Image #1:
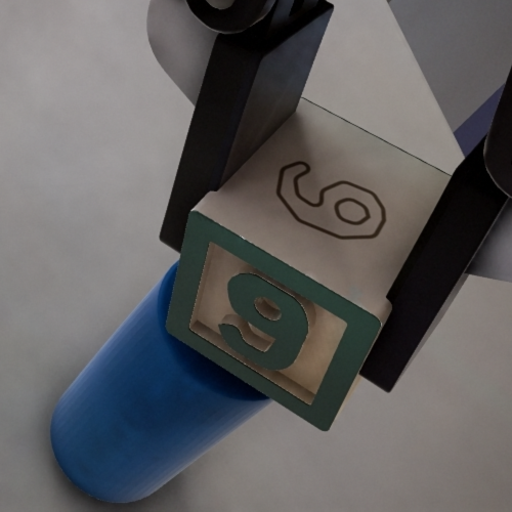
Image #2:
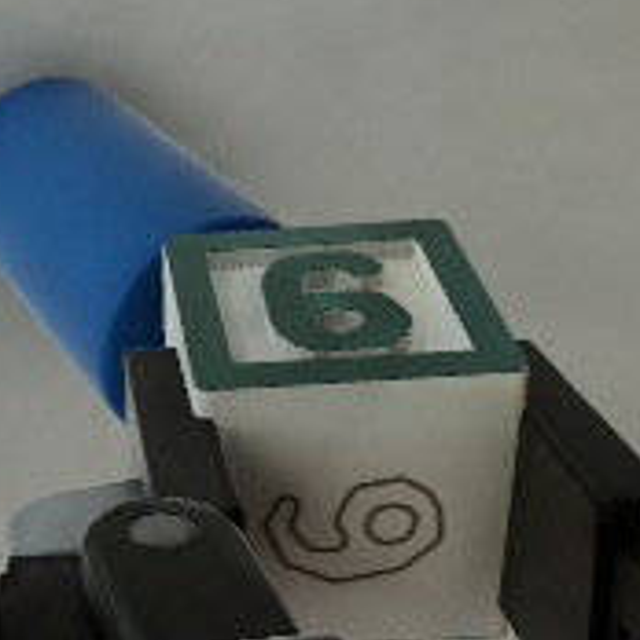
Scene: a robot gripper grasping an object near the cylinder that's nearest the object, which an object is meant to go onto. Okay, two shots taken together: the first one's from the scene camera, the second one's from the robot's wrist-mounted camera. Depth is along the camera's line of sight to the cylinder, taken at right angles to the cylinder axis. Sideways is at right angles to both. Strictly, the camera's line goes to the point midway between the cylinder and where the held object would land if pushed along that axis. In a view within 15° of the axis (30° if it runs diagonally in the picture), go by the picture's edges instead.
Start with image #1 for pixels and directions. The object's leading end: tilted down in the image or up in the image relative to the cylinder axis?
down

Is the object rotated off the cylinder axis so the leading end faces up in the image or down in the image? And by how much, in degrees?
16° down

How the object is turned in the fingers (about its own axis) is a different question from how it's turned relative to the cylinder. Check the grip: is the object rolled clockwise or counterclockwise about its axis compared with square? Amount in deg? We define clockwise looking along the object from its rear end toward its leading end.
2° counterclockwise

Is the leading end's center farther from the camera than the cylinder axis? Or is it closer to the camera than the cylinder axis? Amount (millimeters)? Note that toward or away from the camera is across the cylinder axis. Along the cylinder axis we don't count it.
2 mm farther

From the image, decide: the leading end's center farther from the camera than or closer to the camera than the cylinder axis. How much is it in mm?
2 mm farther

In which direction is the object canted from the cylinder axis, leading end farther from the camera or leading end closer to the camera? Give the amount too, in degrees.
6° farther

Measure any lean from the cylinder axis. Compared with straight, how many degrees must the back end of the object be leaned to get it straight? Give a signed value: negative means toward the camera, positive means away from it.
+6°
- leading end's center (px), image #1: [290, 317]
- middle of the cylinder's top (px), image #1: [239, 318]
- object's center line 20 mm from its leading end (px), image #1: [319, 242]
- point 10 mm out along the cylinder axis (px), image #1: [266, 292]
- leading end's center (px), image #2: [300, 348]
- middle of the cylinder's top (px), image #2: [221, 341]
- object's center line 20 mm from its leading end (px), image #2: [337, 455]
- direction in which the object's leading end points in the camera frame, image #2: [0.00, -0.41, 0.91]
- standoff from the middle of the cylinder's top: 8 mm
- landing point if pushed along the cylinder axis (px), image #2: [268, 320]
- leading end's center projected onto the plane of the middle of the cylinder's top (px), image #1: [268, 336]
